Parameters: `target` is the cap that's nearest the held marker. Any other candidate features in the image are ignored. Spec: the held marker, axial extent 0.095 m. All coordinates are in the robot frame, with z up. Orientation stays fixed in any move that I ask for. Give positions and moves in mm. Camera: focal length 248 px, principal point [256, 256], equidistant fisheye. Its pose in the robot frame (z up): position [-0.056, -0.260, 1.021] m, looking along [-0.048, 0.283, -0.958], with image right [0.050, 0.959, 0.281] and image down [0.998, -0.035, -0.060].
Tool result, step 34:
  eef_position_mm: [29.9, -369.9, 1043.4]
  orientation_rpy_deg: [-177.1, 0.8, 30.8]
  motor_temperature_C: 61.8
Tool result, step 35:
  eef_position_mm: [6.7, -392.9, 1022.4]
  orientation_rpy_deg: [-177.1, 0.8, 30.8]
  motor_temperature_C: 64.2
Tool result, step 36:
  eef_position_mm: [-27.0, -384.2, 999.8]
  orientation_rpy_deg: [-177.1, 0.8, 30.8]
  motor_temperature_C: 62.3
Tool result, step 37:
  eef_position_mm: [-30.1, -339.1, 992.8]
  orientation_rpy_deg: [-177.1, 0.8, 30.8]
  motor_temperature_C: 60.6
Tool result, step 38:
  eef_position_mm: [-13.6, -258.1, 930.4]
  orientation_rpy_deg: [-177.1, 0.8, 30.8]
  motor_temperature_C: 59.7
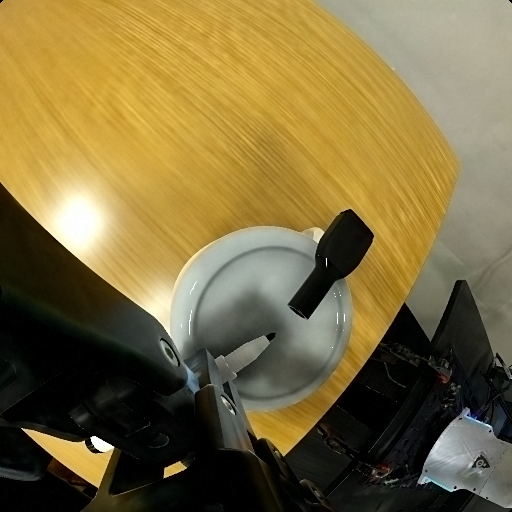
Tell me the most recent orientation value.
[-177.1, 0.8, 30.8]
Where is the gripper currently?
[-13.6, -258.1, 930.4]
